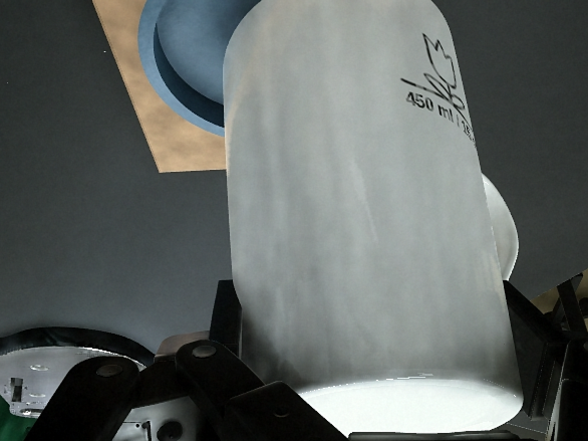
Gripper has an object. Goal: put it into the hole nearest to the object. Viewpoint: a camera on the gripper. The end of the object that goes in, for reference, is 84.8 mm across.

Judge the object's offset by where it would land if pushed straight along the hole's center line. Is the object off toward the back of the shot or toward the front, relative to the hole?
Toward the front
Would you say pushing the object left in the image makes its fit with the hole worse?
No
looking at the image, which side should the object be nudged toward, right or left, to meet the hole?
left
